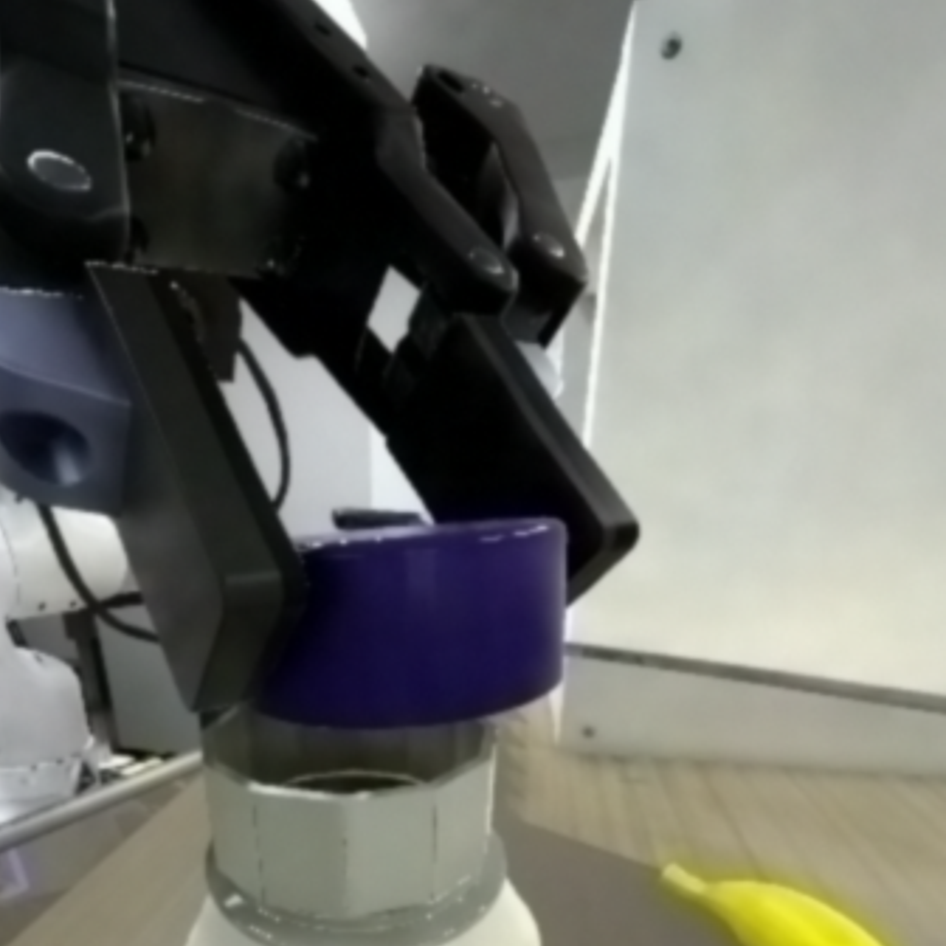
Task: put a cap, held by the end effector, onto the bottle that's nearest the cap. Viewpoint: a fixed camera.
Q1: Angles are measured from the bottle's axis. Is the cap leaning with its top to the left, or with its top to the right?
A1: Top to the left
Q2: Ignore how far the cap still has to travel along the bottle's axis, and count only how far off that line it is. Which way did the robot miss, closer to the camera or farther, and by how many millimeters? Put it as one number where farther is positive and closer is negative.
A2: +5 mm
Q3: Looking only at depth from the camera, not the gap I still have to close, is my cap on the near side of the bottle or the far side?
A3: It's on the far side.
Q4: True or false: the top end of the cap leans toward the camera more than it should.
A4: False
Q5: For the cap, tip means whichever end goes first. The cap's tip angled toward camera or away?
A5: toward
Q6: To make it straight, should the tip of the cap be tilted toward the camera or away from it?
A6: The tip should be tilted 2° away from the camera.
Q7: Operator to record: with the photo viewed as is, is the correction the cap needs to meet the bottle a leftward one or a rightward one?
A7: Leftward
